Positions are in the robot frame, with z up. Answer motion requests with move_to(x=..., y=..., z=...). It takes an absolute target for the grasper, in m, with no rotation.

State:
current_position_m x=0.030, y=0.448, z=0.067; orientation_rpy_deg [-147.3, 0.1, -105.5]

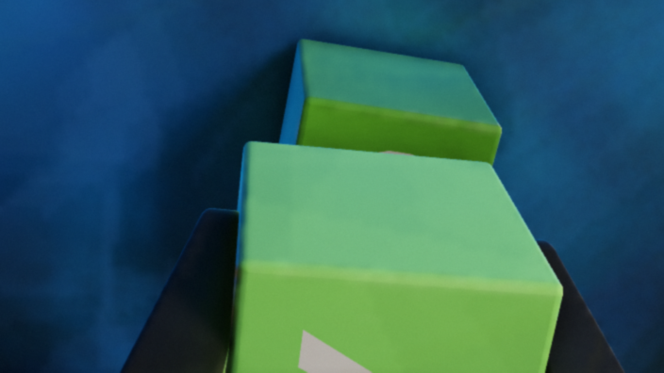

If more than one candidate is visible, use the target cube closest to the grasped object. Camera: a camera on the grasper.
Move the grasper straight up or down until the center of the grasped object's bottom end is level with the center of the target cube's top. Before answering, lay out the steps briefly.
Now at x=0.030, y=0.448, z=0.067
Move by x=0.000, y=0.000, z=-0.025
x: 0.030 + 0.000 = 0.030
y: 0.448 + 0.000 = 0.448
z: 0.067 - 0.025 = 0.042
So: move_to(x=0.030, y=0.448, z=0.042)
